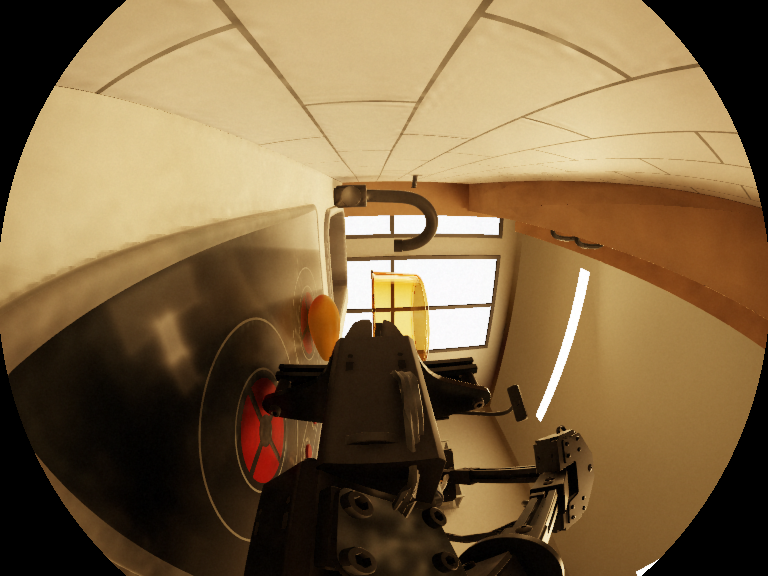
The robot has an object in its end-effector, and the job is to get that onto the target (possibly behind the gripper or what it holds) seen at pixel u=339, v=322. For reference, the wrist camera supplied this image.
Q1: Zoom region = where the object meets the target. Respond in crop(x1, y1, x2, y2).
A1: crop(310, 230, 480, 400)
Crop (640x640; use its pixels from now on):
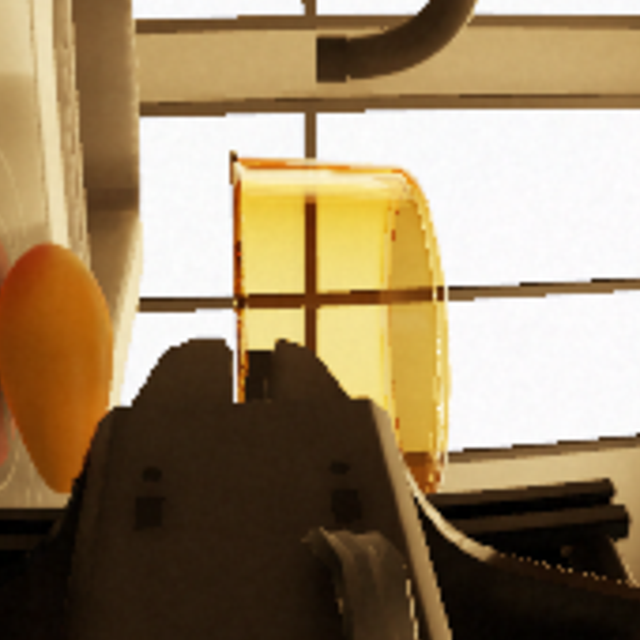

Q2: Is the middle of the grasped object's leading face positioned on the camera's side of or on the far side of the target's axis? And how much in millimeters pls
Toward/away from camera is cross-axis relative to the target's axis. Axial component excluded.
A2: Hard to tell from this view: probably between 22.0 mm to the camera's side and 5.0 mm to the far side. A closer look or another angle would help.

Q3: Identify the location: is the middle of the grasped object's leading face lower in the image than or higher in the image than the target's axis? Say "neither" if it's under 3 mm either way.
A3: neither

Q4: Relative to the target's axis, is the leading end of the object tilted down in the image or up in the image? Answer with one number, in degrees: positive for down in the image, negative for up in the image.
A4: -0.1

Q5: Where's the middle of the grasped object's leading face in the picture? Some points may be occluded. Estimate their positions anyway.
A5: (235, 352)

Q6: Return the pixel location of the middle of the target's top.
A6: (111, 347)

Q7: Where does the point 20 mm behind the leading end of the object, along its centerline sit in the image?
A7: (330, 348)

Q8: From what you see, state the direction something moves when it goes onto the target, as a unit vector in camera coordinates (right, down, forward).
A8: [-1.00, 0.03, -0.05]

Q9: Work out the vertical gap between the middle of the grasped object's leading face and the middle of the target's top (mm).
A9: 26.5

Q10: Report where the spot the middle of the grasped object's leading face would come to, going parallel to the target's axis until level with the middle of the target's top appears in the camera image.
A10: (111, 356)

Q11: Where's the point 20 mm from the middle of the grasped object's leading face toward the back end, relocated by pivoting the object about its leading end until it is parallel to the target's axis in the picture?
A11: (330, 348)

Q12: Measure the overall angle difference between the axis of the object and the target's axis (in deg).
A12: 0.2
